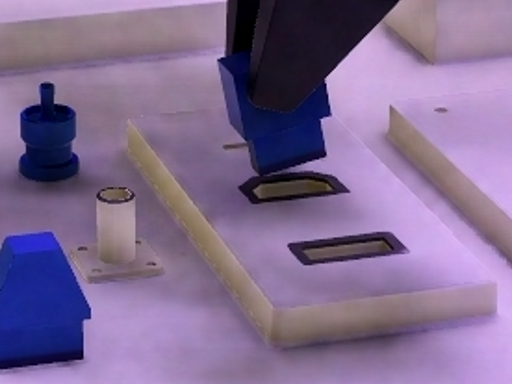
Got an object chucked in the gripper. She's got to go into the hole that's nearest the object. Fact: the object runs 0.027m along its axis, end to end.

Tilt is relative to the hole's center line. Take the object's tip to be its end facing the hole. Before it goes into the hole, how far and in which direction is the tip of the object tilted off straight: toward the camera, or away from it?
3° away from the camera
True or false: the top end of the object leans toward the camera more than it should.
True
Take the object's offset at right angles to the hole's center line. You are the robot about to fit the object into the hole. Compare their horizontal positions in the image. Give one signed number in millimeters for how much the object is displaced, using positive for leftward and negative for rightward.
+1 mm
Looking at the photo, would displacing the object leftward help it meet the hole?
No
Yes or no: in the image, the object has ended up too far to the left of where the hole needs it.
Yes
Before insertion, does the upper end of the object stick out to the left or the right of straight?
left
